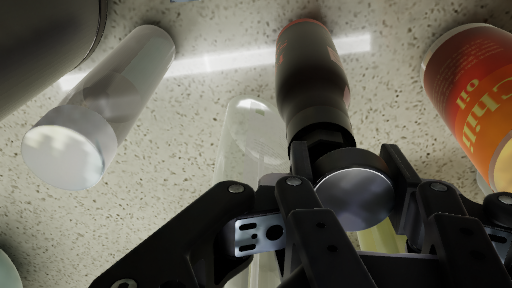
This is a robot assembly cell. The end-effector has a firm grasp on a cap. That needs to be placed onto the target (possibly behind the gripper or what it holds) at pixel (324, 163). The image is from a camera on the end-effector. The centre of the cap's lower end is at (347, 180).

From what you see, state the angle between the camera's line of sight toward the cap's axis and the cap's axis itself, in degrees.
38
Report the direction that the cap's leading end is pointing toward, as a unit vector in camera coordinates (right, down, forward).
[0.06, -0.53, 0.85]
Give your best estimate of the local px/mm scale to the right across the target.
2.2
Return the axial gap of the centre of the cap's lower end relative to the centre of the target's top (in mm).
21.5
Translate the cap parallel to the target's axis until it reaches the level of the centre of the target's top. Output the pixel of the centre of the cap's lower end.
(340, 150)
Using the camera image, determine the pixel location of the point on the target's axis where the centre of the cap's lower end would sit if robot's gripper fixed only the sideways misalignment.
(329, 194)
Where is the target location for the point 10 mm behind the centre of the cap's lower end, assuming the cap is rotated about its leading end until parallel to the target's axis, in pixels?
(351, 197)
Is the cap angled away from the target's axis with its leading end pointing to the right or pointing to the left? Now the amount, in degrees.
0°
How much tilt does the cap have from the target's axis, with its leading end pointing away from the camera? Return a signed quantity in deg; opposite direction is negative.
2
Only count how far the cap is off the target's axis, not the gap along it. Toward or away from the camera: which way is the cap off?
Toward the camera
